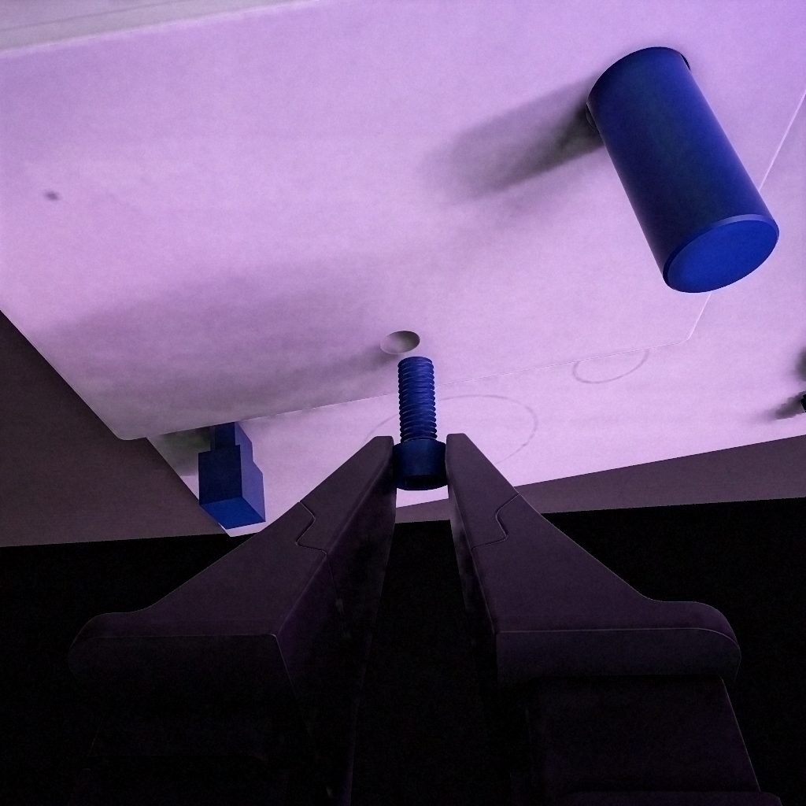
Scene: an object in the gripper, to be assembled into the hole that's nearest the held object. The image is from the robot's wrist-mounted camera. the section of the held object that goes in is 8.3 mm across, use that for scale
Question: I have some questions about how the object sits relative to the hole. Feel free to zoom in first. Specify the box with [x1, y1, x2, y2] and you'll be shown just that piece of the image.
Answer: [290, 270, 530, 510]
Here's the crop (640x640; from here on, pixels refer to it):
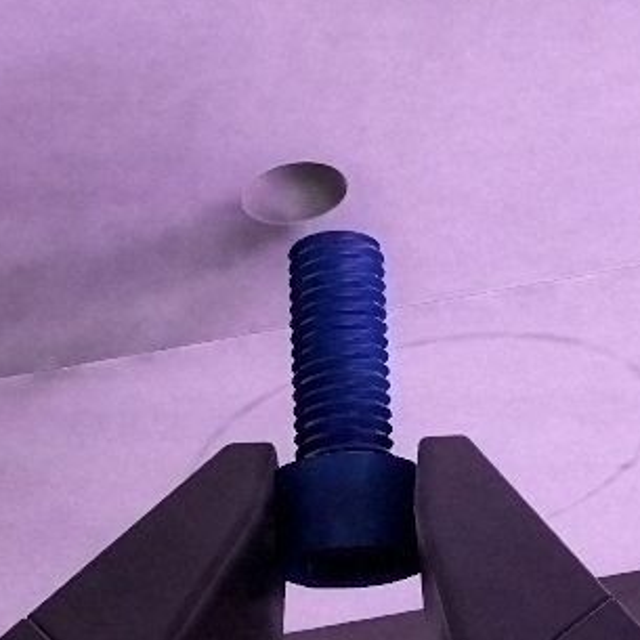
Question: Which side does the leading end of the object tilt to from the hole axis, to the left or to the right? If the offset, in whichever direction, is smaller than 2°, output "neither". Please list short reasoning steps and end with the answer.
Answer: Leading end at (335, 250)
20 mm back along its center line: (348, 472)
If it were straight, that would be at (377, 456)
The difference has a component of 31.8 px to the left
At about 12.35 px/mm, that's 31.8 / 12.35 = 2.6 mm
Its rear end leans asin(2.6 / 20) = 7° that way, so its leading end points to the right
Answer: Right
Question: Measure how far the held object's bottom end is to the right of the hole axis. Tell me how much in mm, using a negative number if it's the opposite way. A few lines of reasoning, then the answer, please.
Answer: Leading end at (335, 250), hole at (295, 194)
Gap along the axis ≈ 6.4 mm
Pushed straight in, it lands at (323, 189)
Its miss has a component of 29.0 px to the right
Scale that way ≈ 11.49 px/mm
Offset = 29.0 / 11.49 = 2.5 mm
Answer: 2.5
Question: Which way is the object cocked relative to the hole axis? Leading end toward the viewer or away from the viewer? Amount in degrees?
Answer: Toward, 8°
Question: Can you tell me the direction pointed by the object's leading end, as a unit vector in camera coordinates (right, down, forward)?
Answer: [-0.04, -0.93, 0.37]
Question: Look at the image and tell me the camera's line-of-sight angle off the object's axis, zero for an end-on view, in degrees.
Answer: 65°
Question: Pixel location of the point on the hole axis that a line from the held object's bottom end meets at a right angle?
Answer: (306, 255)
